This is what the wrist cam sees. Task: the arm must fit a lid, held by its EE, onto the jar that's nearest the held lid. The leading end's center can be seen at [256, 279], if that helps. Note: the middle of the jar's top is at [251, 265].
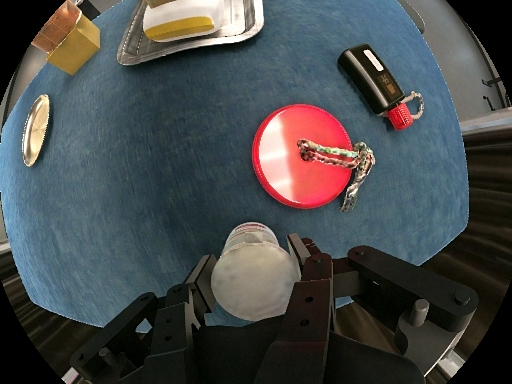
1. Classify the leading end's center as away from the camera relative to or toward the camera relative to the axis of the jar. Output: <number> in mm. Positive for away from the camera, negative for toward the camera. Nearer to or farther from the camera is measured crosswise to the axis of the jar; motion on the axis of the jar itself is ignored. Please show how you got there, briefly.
Leading end at [256, 279], jar at [251, 265]
Gap along the axis ≈ 23.9 mm
Pushed straight on, it lands at [255, 263]
Its miss has a component of 2.1 px toward the camera
Scale that way ≈ 1.2 px/mm
Offset = 2.1 / 1.2 = 1.8 mm
So: -1.8
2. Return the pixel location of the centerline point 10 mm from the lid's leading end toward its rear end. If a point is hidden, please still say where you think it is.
[255, 287]
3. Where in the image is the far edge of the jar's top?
[252, 292]
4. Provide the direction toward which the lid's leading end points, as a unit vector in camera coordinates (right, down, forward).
[0.04, 0.00, 1.00]
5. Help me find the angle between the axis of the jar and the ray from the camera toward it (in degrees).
26°
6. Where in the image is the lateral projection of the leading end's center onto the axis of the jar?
[251, 282]
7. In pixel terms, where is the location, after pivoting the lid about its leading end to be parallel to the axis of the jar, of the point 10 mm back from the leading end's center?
[256, 288]
